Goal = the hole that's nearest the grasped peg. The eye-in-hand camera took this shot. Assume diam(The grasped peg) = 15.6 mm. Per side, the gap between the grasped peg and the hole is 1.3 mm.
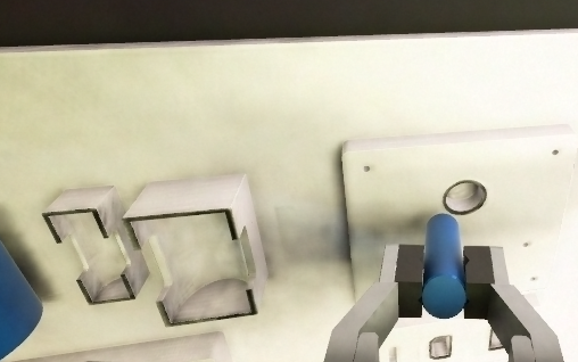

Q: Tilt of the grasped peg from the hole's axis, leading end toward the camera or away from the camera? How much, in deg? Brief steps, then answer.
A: If it were straight, the grasped peg would be seen about 49° from end-on
It's seen about 25° from end-on
Its back end leans 49 - 25 = 24° toward the camera, so its leading end points away from the camera
So: Away, 24°
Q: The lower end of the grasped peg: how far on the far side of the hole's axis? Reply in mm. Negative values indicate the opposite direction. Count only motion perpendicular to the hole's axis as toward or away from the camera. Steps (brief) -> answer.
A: Leading end at [442, 229], hole at [464, 197]
Gap along the axis ≈ 11.0 mm
Pushed straight in, it lands at [438, 211]
Its miss has a component of 6.3 px away from the camera
Scale that way ≈ 1.51 px/mm
Offset = 6.3 / 1.51 = 4.2 mm
So: 4.2
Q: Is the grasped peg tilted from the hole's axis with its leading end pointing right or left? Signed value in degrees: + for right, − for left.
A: 4
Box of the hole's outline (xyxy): [446, 182, 483, 212]
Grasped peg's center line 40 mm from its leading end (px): [443, 280]
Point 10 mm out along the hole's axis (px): [469, 213]
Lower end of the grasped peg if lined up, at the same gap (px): [469, 215]
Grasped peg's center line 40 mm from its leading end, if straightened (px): [460, 316]
